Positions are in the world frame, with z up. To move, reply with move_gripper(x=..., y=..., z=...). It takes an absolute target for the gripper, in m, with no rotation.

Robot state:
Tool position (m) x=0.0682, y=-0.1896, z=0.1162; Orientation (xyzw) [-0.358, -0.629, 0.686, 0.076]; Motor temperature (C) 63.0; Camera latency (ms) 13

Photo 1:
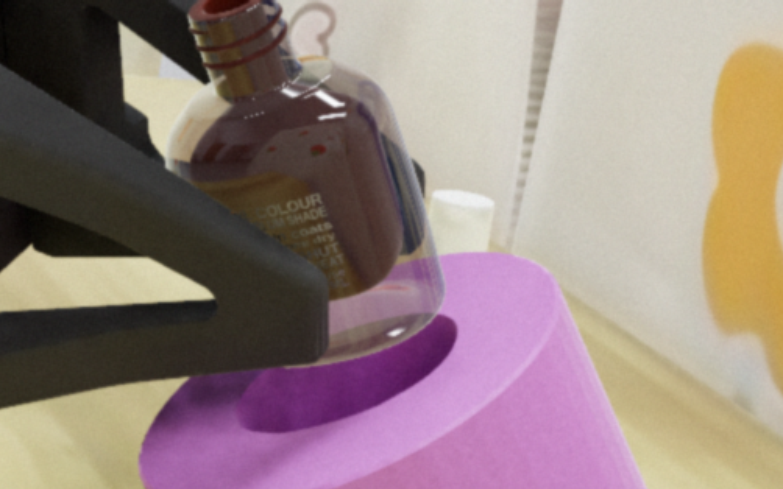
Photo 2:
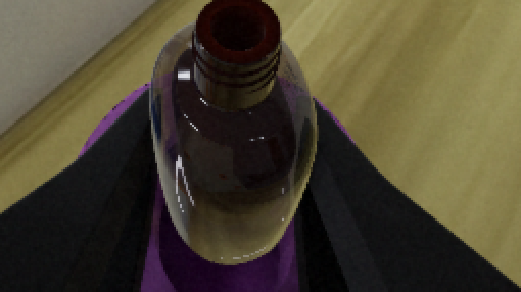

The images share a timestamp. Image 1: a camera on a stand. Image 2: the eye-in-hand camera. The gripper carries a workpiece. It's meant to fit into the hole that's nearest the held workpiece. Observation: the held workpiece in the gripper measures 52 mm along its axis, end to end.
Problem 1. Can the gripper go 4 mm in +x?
move_gripper(x=0.0722, y=-0.1896, z=0.1162)
